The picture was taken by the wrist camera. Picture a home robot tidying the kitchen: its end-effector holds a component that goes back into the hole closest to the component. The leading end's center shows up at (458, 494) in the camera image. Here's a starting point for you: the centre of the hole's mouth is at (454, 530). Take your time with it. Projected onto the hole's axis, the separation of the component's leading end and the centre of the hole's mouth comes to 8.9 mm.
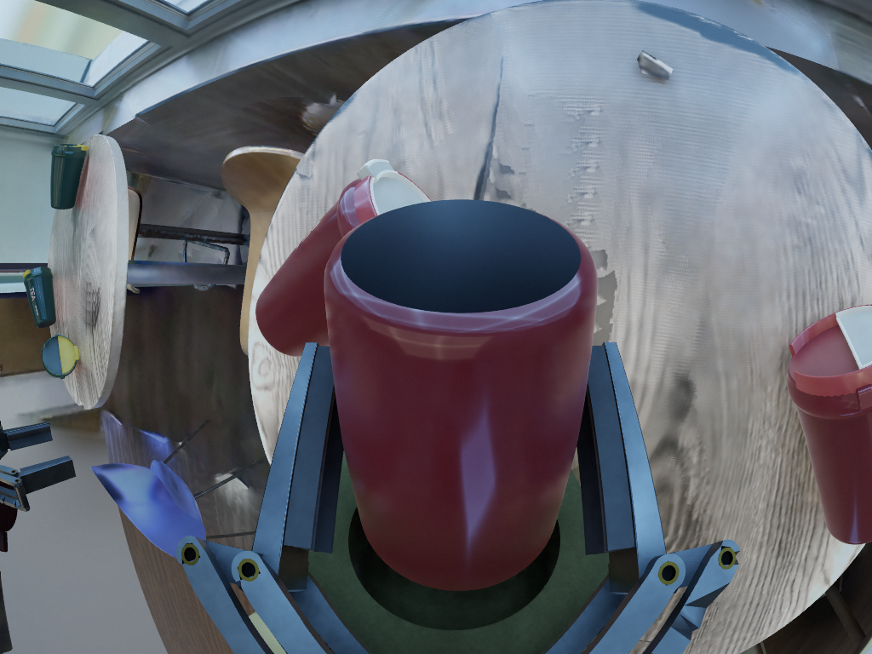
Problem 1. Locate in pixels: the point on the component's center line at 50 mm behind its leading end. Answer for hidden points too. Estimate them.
(460, 423)
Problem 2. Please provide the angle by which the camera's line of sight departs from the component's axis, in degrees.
27°
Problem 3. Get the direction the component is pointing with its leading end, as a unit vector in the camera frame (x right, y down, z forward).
[0.04, 0.78, 0.63]
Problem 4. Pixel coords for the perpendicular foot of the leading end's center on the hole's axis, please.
(454, 519)
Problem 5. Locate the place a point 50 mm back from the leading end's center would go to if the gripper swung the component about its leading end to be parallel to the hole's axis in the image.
(459, 407)
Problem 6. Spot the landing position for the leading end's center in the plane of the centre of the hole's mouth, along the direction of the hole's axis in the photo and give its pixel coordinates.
(458, 506)
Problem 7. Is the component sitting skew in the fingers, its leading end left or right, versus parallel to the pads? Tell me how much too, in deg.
0°
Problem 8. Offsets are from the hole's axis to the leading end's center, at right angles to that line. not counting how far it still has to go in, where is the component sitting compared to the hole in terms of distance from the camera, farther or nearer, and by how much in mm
farther, 12.5 mm
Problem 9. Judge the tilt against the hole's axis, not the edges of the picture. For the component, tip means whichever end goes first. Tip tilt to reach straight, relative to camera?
8° toward the camera.
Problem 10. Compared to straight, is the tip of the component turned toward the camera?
No
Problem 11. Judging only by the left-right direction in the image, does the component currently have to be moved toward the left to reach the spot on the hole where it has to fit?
Yes
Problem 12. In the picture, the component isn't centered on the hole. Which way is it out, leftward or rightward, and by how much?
Rightward, 1.8 mm
